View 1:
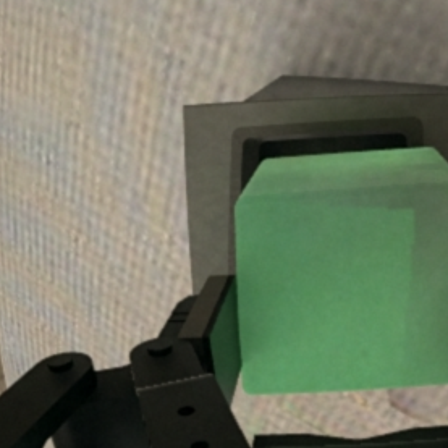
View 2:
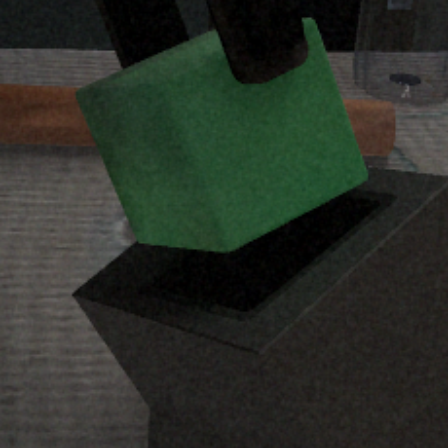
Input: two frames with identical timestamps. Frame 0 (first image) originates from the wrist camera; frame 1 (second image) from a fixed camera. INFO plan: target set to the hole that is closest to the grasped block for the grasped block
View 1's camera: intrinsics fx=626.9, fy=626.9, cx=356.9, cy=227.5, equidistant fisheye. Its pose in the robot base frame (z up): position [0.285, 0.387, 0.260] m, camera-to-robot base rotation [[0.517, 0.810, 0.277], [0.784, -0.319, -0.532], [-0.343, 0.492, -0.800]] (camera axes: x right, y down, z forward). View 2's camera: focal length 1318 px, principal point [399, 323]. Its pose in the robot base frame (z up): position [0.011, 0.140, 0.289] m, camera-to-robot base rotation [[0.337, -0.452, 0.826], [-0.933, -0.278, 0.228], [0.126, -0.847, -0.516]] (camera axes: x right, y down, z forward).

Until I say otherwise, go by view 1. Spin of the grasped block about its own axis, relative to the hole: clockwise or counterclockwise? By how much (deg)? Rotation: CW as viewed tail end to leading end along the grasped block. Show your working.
Across its leading end, its midline runs from [255, 239] to [437, 229]
Matched to the hole, that would run from [255, 238] to [437, 230]
So it's rolled about 1° counterclockwise
Final answer: counterclockwise, 1°
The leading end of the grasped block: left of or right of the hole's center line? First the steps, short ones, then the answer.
Leading end at [346, 234], hole at [322, 215]
Gap along the axis ≈ 6.9 mm
Pushed straight in, it lands at [347, 232]
Its miss has a component of 25.1 px right
Scale that way ≈ 3.12 px/mm
Offset = 25.1 / 3.12 = 8.0 mm
Final answer: right
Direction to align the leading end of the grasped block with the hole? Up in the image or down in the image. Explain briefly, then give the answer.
Leading end at [346, 234], hole at [322, 215]
Gap along the axis ≈ 6.9 mm
Pushed straight in, it lands at [347, 232]
Its miss has a component of 17.0 px down in the image
Scale that way ≈ 3.11 px/mm
Offset = 17.0 / 3.11 = 5.5 mm
Final answer: up
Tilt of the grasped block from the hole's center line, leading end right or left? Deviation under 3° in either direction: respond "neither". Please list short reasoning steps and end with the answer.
Leading end at [346, 234]
50 mm back along its center line: [351, 299]
If it were straight, that would be at [335, 258]
The difference has a component of 14.9 px right
At about 4.3 px/mm, that's 14.9 / 4.3 = 3.5 mm
Its tail end leans asin(3.5 / 50) = 4° that way, so its leading end points left
Final answer: left
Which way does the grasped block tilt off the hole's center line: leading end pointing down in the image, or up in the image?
up
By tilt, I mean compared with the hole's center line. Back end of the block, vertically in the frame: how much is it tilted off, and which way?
11°, down
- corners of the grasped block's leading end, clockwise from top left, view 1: [248, 156], [436, 146], [438, 306], [264, 316]
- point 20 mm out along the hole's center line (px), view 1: [316, 220]
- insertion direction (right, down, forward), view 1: [0.03, -0.10, 0.99]
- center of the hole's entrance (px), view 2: [263, 245]
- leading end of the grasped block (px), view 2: [251, 212]
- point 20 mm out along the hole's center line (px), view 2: [231, 190]
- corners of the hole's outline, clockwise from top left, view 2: [149, 286], [271, 184], [383, 201], [253, 316]
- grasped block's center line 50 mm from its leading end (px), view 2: [191, 54]
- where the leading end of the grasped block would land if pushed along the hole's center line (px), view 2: [262, 230]
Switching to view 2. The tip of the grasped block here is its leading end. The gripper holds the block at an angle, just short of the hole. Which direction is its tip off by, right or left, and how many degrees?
Left, 9 degrees
